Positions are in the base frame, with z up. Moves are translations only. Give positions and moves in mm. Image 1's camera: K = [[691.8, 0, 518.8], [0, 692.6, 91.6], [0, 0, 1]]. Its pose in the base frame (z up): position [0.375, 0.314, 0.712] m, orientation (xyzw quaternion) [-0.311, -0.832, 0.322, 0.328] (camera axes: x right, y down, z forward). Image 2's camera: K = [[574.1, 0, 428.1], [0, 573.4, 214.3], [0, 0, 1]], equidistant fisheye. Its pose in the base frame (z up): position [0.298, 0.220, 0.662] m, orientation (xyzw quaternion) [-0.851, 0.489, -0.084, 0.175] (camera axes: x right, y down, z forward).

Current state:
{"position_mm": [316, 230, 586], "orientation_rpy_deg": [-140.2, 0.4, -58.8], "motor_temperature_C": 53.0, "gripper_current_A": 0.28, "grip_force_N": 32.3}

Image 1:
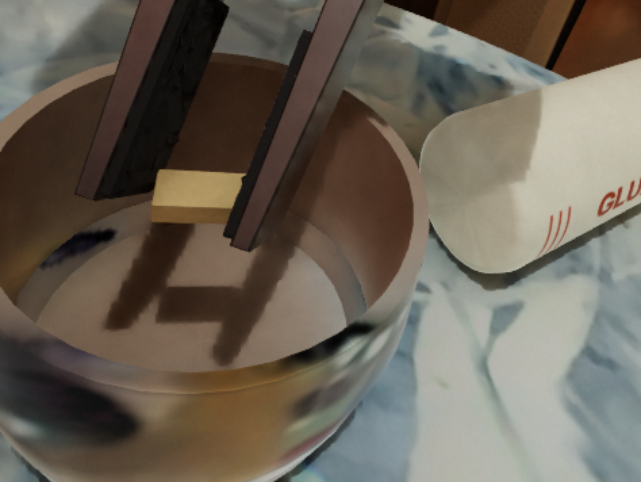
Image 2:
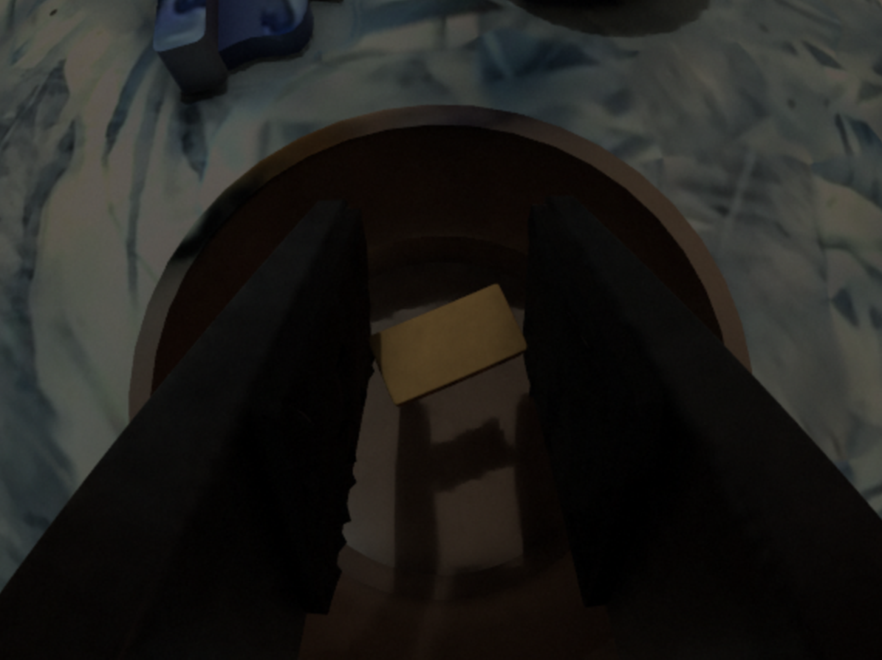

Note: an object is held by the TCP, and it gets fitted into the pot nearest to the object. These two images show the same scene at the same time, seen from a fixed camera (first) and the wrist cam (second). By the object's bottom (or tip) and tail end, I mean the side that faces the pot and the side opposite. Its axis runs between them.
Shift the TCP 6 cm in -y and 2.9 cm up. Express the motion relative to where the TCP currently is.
[0, -60, 29]

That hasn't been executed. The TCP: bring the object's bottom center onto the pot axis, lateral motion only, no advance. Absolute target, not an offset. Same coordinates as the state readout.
[309, 227, 586]

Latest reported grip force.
32.3 N
